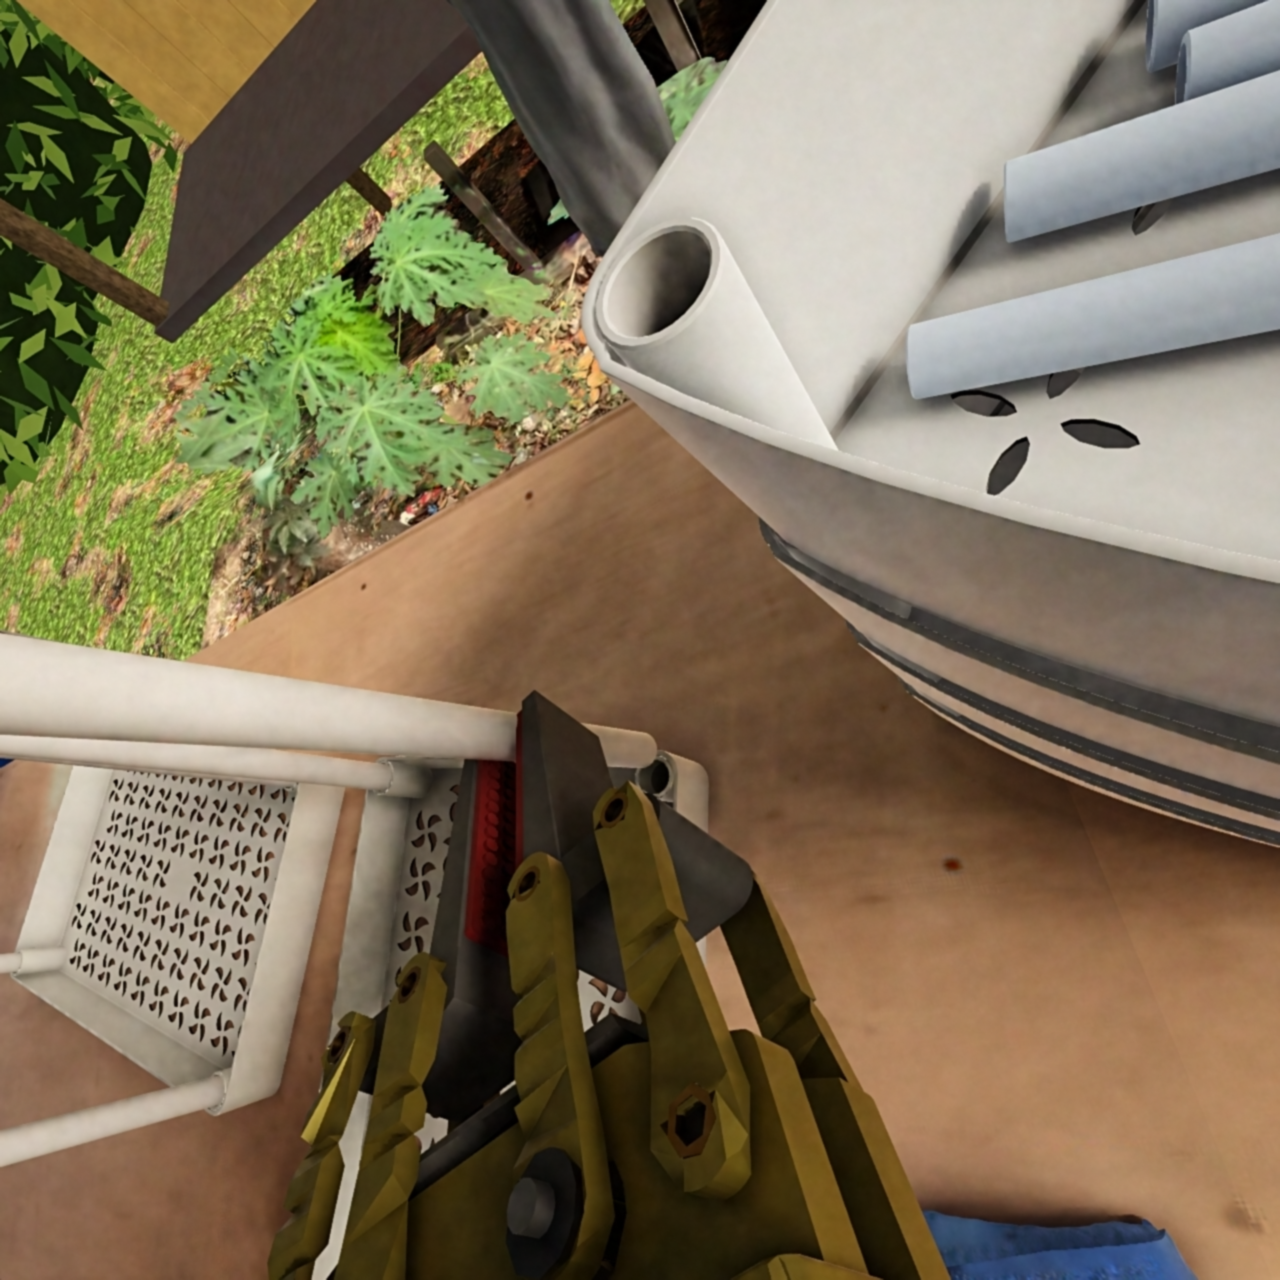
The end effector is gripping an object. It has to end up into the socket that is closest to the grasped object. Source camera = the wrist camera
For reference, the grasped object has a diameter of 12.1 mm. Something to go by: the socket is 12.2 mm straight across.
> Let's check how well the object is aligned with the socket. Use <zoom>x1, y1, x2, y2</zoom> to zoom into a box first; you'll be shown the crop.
<zoom>600, 690, 730, 820</zoom>
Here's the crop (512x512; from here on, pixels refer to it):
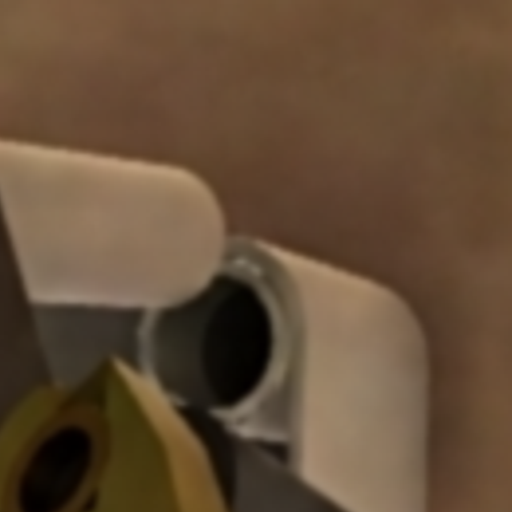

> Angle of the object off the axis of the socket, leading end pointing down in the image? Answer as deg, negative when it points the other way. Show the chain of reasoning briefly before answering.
Leading end at (164, 237)
10 mm back along its center line: (110, 231)
If it were straight, that would be at (104, 222)
The difference has a component of 7.8 px down in the image
At about 11.94 px/mm, that's 7.8 / 11.94 = 0.7 mm
Its tail end leans asin(0.7 / 10) = 4° that way, so its leading end points up in the image
Answer: -4

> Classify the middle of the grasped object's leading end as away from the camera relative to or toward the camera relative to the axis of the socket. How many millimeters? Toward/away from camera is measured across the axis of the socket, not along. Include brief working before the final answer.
Leading end at (164, 237), socket at (210, 341)
Gap along the axis ≈ 13.8 mm
Pushed straight in, it lands at (240, 255)
Its miss has a component of 11.5 px toward the camera
Scale that way ≈ 9.41 px/mm
Offset = 11.5 / 9.41 = 1.2 mm
Answer: 1.2 mm toward

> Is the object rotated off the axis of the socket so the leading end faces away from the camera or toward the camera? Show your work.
If it were straight, the object would be seen about 32° from end-on
It's seen about 27° from end-on
Its tail end leans 32 - 27 = 5° toward the camera, so its leading end points away from the camera
Answer: Away
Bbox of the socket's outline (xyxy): [153, 274, 269, 410]
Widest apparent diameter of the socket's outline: 137 px
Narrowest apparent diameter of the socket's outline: 115 px
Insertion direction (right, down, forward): [0.51, 0.26, 0.82]
